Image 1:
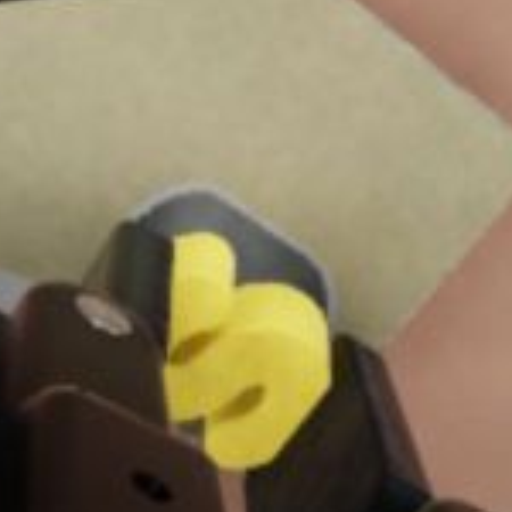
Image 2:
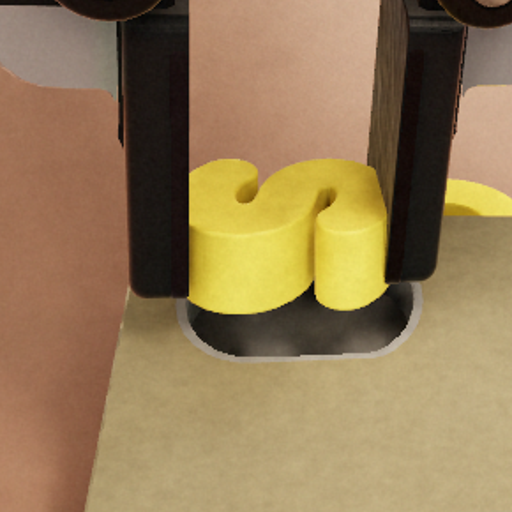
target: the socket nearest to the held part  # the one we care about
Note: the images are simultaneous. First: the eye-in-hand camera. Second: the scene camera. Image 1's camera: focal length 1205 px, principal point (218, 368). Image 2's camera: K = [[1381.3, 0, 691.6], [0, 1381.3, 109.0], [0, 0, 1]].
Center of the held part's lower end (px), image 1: (220, 329)
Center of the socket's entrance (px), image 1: (216, 299)
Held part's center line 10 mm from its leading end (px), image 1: (217, 374)
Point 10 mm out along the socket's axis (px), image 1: (220, 332)
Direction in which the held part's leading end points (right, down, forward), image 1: [0.04, -0.52, 0.85]
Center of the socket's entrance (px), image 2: (302, 297)
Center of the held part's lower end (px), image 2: (286, 271)
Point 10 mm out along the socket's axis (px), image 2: (302, 233)
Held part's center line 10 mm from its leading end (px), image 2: (286, 199)
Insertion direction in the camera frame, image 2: [-0.15, 0.84, 0.52]
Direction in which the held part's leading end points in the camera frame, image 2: [-0.11, 0.91, 0.40]
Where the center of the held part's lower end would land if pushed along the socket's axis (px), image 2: (286, 287)
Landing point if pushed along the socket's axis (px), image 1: (219, 320)

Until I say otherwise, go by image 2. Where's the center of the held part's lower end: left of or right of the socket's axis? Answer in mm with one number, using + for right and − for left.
-1.8

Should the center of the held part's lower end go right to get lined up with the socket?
Yes

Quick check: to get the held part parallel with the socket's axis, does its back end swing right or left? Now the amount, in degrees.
0 degrees

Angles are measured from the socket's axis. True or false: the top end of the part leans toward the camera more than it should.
False

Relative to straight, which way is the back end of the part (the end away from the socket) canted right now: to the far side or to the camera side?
Far side

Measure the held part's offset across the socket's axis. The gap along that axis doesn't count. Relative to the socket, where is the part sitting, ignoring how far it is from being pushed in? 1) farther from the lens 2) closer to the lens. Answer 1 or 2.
1

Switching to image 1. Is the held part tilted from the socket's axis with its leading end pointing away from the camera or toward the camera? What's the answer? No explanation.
Toward

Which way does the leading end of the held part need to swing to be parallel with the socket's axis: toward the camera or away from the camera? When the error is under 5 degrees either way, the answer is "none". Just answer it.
Away
